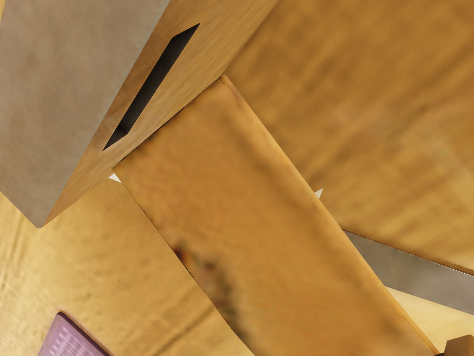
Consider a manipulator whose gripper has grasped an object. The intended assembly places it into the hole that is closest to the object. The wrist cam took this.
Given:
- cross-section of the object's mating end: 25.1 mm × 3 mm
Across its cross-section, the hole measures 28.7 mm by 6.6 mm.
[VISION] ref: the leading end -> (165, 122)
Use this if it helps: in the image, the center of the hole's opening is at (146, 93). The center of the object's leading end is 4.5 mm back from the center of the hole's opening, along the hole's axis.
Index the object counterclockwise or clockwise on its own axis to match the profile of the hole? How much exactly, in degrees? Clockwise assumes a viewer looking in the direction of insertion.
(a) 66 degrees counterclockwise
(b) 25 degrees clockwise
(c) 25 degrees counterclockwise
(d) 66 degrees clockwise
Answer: c

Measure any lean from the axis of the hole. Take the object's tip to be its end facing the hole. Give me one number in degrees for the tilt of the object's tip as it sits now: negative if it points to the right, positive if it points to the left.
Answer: -6°

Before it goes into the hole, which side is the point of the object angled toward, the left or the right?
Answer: It's angled toward the right.

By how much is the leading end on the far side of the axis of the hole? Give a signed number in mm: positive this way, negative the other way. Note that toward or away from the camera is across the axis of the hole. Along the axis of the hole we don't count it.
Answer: 3.8

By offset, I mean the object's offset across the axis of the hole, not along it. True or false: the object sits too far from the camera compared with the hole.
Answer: True

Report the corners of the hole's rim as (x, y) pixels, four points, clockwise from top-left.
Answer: (172, 37), (201, 21), (127, 134), (101, 152)

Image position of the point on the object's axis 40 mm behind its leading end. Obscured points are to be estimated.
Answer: (319, 317)

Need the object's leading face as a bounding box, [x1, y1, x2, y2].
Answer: [109, 72, 224, 168]

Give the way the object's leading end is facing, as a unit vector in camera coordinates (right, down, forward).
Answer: [-0.62, -0.78, -0.03]

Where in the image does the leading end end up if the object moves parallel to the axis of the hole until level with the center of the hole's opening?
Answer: (145, 101)
